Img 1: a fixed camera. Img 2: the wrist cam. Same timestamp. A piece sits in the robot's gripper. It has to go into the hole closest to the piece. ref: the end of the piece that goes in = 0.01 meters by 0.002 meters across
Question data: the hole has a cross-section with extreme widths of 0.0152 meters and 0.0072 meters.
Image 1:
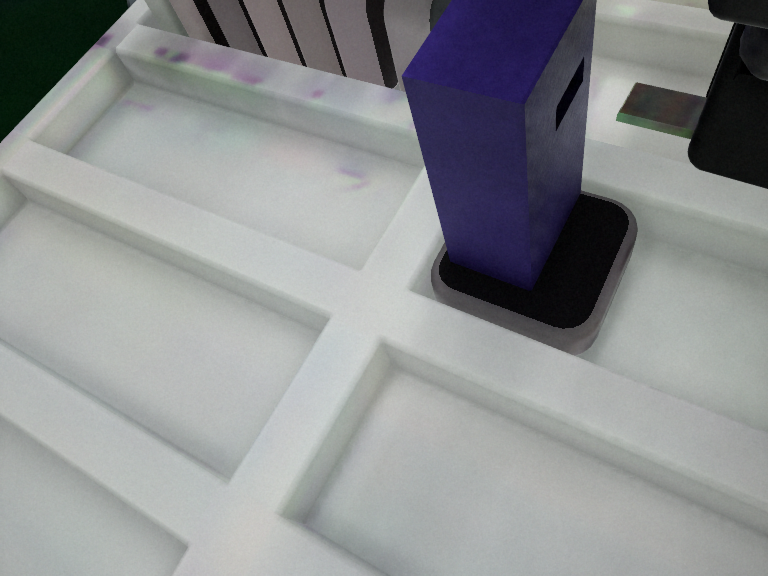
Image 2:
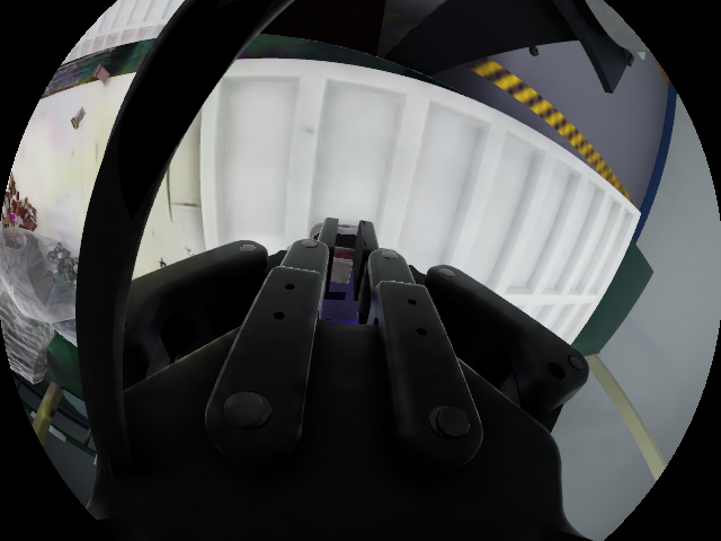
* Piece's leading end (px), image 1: [625, 100]
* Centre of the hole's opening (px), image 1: [570, 93]
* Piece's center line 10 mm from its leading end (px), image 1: [678, 113]
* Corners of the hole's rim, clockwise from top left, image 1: [584, 54], [582, 80], [555, 132], [556, 108]
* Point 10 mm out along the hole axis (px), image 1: [618, 104]
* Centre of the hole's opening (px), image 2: [333, 295]
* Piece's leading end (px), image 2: [339, 281]
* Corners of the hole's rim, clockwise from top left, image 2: [320, 291], [346, 292], [347, 300], [320, 299]
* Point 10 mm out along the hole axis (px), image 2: [335, 281]
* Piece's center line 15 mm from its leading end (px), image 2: [343, 257]
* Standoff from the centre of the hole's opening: 12 mm
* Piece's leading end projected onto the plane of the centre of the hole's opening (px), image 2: [336, 298]
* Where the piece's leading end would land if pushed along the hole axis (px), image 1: [568, 88]

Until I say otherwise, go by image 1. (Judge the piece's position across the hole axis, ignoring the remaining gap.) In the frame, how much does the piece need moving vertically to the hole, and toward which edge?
1 mm, toward the bottom edge

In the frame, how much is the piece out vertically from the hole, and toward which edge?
1 mm, toward the top edge

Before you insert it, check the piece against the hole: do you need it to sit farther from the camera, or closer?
Farther

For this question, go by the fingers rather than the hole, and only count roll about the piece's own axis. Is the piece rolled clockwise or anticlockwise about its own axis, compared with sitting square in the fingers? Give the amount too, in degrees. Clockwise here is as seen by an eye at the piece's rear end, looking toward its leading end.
1.0 degrees anticlockwise

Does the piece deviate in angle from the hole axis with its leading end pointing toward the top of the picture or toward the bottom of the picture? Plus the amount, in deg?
0.8 degrees up
